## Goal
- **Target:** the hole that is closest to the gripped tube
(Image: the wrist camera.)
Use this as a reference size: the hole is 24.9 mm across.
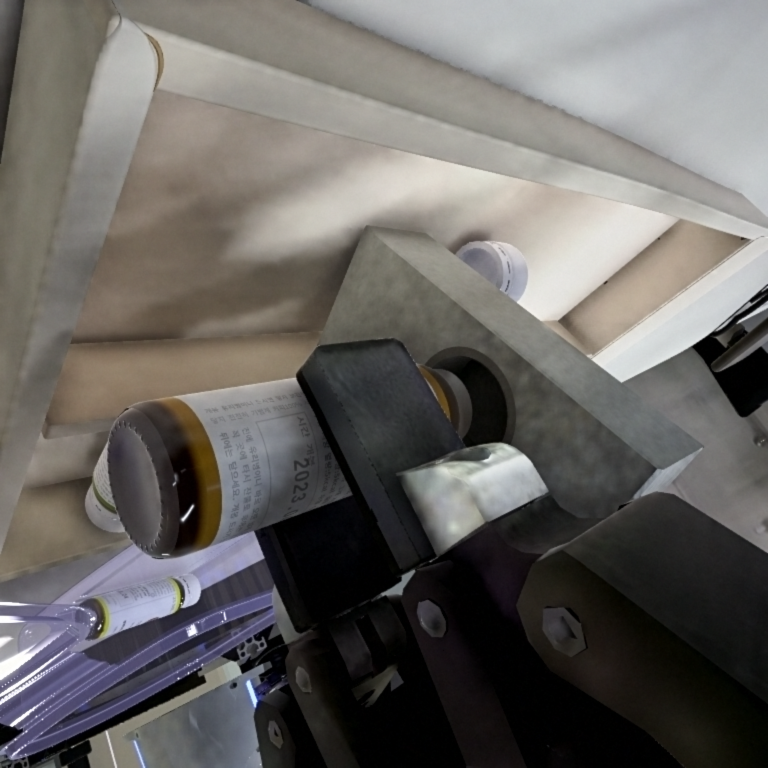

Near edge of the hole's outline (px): (505,401)
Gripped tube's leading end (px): (440,407)
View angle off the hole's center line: 38 degrees
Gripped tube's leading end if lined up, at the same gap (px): (457,410)
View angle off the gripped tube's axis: 40 degrees
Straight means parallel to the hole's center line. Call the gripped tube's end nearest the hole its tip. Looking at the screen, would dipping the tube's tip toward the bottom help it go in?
Yes
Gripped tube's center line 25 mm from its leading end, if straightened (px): (361,423)
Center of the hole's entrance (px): (460,410)
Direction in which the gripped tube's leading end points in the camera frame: [0.70, -0.13, 0.70]
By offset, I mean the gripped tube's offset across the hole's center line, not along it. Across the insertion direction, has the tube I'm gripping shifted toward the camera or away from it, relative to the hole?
It has shifted away from the camera.
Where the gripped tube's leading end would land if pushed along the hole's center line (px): (443,406)
